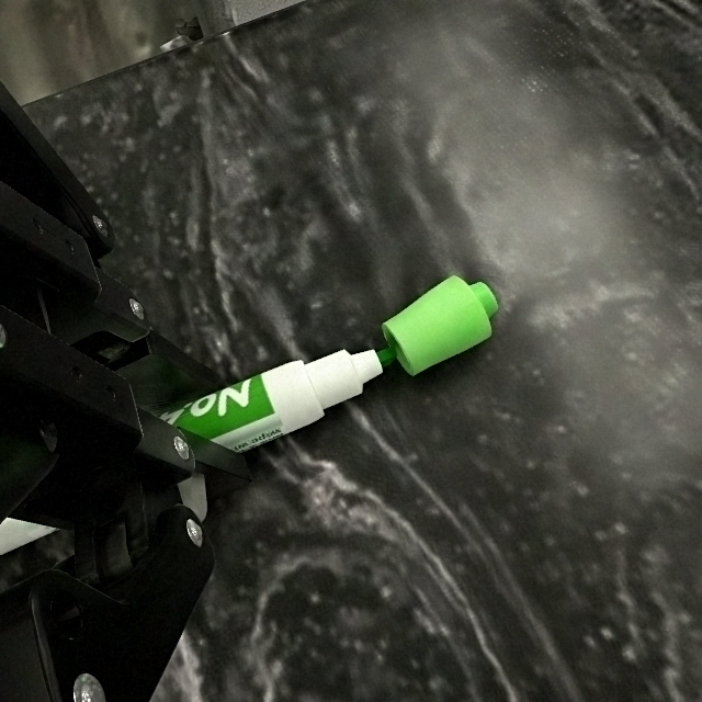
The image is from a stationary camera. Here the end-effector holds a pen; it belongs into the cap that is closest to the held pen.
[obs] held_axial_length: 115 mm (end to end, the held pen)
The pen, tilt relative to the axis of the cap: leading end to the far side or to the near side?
Near side

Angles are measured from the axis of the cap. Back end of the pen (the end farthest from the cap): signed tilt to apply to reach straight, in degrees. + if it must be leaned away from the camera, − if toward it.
-3°

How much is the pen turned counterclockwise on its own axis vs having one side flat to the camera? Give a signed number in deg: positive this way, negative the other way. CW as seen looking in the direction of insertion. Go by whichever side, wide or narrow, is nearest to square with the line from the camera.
19

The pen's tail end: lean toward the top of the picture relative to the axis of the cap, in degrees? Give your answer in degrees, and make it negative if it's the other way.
8

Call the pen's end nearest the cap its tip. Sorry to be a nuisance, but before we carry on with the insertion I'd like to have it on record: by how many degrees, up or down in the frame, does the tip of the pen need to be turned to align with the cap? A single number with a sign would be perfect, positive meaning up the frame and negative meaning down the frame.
+8°
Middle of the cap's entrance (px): (397, 350)
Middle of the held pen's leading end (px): (395, 352)
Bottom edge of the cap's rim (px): (410, 371)
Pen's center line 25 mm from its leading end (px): (305, 389)
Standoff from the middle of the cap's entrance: 0 mm
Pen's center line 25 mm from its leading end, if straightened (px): (312, 401)
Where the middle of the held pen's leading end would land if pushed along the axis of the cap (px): (397, 351)
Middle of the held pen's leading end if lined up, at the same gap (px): (395, 351)
